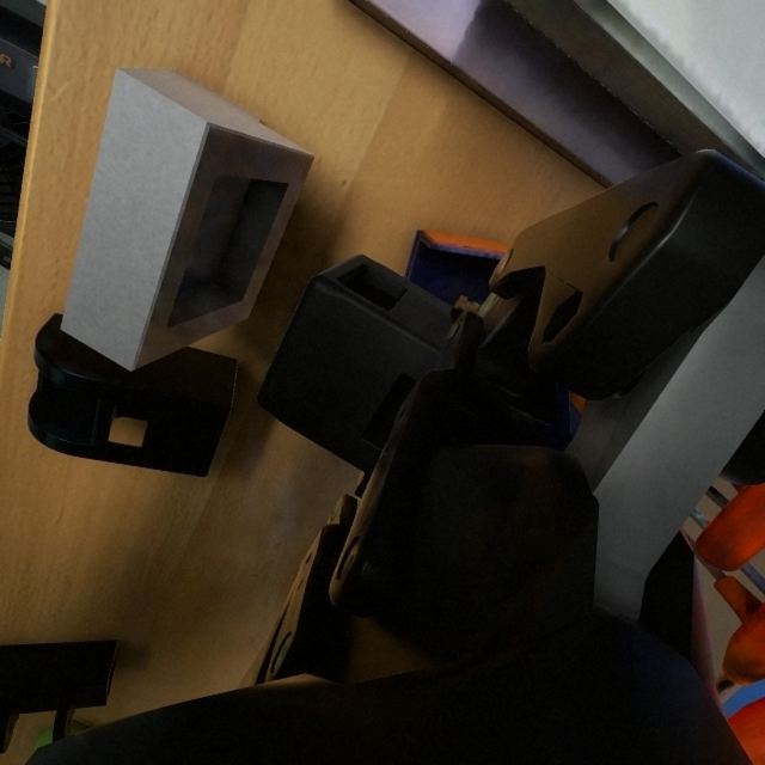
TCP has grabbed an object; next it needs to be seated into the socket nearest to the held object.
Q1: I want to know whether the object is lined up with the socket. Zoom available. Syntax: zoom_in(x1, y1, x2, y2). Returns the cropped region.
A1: zoom_in(30, 140, 470, 580)
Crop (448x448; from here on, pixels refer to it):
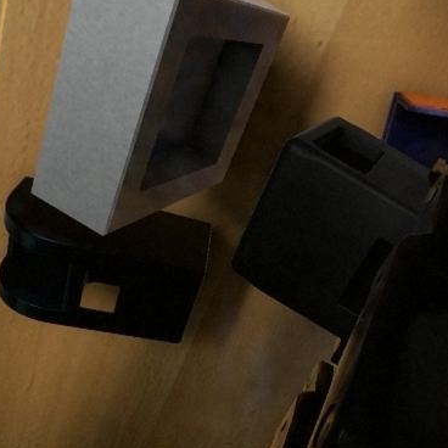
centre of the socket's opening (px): (206, 112)
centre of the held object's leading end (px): (282, 185)
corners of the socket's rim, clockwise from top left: (190, 34), (264, 44), (216, 163), (138, 193)
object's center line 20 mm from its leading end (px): (338, 219)
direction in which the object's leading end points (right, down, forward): [-0.86, -0.52, -0.01]
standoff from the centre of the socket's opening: 32 mm
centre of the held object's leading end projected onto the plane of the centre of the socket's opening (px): (193, 132)

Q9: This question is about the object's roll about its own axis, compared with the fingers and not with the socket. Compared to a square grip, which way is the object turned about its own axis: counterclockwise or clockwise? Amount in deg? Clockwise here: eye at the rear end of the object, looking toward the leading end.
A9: 1° counterclockwise

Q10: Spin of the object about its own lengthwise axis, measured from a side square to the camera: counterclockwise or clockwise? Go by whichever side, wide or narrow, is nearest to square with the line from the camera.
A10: counterclockwise

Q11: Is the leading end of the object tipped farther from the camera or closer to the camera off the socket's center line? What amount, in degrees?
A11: 1° closer

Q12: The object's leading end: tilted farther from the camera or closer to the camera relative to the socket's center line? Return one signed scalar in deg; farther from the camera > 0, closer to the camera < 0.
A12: -1

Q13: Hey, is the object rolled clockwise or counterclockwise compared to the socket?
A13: counterclockwise

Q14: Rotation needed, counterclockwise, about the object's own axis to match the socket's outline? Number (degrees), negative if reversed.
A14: -2
